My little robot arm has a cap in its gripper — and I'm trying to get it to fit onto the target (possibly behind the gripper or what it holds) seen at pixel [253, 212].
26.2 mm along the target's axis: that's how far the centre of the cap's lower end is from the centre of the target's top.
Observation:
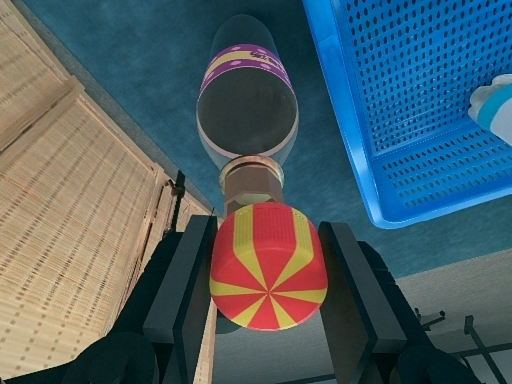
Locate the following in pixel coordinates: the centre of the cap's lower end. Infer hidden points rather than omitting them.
(266, 247)
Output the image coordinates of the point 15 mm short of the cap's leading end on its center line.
(268, 283)
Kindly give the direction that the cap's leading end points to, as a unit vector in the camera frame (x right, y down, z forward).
[0.01, -0.41, 0.91]
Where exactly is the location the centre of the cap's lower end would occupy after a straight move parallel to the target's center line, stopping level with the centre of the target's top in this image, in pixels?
(261, 189)
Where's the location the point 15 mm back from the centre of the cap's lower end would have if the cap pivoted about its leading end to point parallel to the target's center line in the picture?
(271, 295)
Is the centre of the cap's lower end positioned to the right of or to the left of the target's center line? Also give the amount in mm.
right, 3.7 mm
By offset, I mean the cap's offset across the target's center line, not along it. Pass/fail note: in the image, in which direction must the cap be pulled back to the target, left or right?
Left
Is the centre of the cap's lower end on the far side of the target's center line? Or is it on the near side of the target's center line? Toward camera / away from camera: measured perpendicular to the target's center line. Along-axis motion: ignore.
near side
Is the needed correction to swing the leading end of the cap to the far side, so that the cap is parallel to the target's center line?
no
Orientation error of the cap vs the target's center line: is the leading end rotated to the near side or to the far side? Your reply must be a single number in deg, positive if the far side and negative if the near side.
20
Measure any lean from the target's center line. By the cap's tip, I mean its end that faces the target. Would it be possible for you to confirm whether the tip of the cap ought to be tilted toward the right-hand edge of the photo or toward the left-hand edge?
It ought to be tilted toward the left-hand edge.
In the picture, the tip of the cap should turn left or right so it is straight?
left
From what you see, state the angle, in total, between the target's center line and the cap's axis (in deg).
20 deg
